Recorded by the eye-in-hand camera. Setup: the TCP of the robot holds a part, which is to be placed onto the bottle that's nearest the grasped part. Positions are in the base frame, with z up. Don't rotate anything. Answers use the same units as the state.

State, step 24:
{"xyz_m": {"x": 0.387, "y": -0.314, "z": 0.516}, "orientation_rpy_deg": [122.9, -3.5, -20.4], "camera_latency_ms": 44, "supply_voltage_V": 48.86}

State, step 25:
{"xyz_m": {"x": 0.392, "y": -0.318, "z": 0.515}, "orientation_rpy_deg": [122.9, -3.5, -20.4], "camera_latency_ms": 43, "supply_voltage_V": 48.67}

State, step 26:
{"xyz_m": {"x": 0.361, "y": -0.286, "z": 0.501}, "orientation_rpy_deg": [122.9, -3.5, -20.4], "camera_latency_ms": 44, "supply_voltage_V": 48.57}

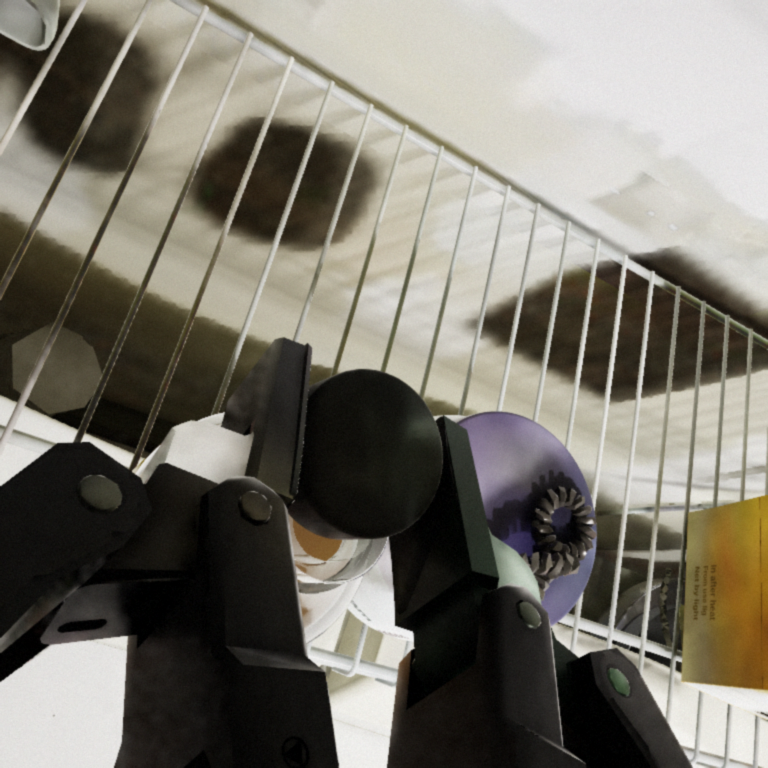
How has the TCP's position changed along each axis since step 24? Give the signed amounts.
{"x": -0.026, "y": 0.028, "z": -0.015}
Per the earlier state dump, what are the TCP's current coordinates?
{"x": 0.361, "y": -0.286, "z": 0.501}
